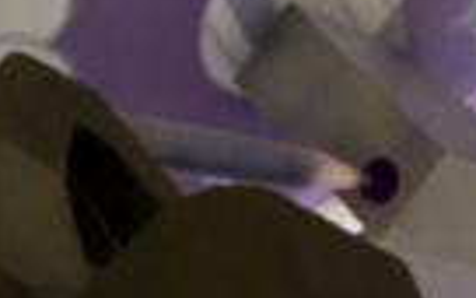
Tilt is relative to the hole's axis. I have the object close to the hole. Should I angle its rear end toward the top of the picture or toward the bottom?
Top

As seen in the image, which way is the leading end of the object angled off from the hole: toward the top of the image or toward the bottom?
top

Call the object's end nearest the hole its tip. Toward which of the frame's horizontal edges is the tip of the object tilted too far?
Toward the top edge

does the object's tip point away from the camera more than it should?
yes
